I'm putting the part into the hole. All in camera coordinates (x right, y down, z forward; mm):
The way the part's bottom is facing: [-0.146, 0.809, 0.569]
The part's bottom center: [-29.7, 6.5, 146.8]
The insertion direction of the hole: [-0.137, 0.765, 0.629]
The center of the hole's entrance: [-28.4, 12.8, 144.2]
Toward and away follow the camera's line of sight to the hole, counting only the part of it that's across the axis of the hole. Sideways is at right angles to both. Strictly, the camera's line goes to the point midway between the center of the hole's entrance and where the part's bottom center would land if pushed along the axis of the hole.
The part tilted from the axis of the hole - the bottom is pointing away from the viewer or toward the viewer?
Toward
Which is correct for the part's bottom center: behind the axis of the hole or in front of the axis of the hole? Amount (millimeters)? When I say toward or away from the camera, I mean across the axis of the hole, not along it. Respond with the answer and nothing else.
6 mm behind
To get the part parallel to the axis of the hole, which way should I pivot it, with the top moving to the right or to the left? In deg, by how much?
1° left
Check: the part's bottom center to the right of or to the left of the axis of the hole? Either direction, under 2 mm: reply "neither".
neither
